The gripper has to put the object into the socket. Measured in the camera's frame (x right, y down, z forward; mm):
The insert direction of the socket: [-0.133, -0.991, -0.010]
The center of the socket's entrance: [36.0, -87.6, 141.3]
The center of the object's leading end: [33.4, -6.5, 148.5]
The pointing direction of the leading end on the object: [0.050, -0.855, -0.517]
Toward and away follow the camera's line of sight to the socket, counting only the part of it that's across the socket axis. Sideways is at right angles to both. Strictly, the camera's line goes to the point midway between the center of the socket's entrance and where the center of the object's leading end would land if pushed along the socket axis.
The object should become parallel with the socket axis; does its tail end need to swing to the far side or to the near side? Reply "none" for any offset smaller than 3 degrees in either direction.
Near side

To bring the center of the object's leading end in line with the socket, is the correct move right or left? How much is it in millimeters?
14.7 mm right

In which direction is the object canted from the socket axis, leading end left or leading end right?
Right

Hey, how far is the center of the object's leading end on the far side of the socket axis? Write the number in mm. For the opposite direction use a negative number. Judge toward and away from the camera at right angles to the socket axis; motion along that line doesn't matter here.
+2.6
